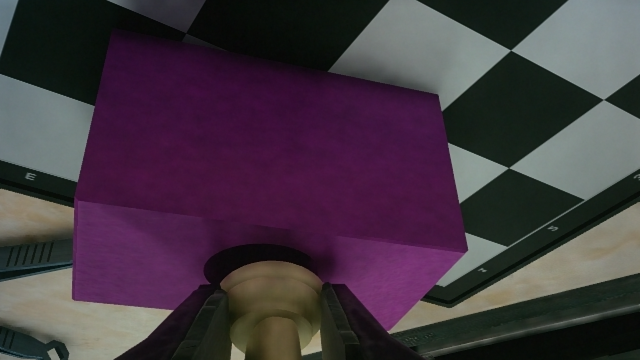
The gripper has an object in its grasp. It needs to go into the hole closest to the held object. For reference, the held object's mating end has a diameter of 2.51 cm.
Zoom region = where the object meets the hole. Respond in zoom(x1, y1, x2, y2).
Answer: zoom(150, 110, 400, 360)
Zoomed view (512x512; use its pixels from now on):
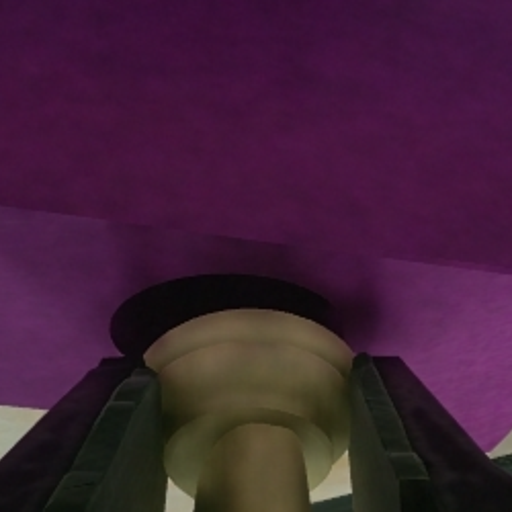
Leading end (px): (249, 380)
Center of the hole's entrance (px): (228, 333)
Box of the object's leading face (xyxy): [135, 304, 360, 447]
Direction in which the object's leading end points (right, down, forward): [-0.05, -0.66, 0.75]
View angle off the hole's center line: 62 degrees
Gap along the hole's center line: 5.0 mm
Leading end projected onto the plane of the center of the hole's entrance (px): (249, 340)
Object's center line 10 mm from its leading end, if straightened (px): (248, 465)
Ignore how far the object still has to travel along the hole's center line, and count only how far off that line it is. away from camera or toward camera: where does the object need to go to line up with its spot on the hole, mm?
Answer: toward camera, 1.6 mm
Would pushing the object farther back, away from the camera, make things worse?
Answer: Yes
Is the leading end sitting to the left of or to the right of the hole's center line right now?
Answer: Right
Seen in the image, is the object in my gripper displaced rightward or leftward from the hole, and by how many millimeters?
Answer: Rightward, 2.4 mm
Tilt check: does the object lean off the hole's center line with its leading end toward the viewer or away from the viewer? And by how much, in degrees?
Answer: Away, 12 degrees
